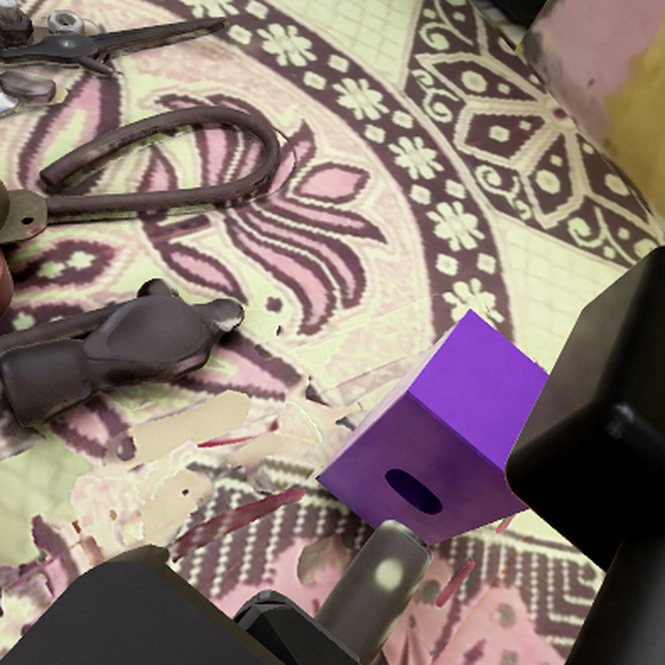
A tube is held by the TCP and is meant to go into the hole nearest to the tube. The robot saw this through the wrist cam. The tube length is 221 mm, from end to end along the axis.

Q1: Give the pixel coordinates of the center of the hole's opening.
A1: (413, 492)
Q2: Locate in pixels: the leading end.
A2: (408, 537)
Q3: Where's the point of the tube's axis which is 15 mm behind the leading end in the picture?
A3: (380, 581)
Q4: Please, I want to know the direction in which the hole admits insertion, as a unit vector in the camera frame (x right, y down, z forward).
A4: [0.52, -0.61, 0.60]
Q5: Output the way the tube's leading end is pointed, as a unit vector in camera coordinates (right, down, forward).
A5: [0.53, -0.62, 0.58]
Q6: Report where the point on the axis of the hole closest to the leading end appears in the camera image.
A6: (393, 522)
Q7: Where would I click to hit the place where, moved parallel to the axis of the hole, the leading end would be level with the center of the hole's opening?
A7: (428, 507)
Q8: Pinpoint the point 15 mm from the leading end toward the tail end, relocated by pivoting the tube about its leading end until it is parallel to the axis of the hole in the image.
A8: (381, 581)
